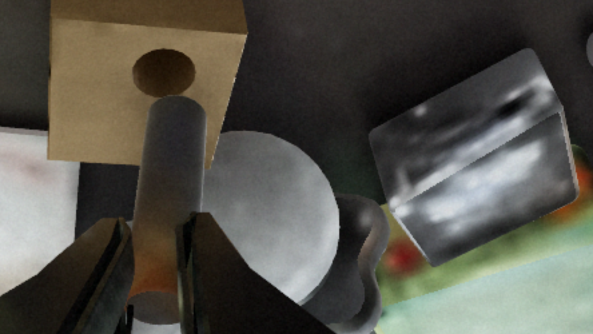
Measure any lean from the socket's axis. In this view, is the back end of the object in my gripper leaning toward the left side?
Yes
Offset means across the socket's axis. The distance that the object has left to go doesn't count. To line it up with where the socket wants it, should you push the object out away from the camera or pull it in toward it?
Pull in
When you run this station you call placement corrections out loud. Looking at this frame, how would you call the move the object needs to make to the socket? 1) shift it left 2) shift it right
1
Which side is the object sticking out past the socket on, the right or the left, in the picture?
right
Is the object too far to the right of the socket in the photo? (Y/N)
Y
